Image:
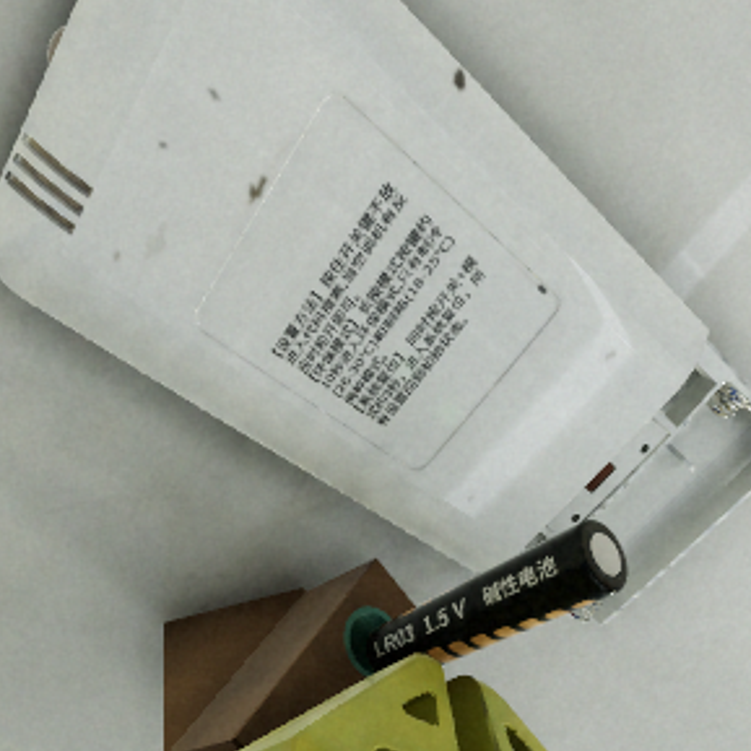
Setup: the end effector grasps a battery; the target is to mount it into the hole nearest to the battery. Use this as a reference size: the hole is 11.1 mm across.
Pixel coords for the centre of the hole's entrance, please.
(374, 643)
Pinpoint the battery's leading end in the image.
(384, 657)
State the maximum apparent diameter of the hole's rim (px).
63
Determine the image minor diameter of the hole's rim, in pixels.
47
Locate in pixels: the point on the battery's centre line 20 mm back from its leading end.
(467, 618)
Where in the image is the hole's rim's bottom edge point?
(384, 673)
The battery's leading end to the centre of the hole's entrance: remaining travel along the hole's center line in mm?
3.6 mm
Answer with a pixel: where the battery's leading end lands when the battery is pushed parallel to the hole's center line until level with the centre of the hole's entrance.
(370, 661)
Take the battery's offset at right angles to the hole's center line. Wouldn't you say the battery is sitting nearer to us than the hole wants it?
Yes
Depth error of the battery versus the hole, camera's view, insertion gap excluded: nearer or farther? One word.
nearer
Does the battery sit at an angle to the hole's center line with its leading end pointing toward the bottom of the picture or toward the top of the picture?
Down
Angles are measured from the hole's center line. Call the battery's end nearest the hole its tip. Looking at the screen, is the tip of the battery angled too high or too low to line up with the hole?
Too low
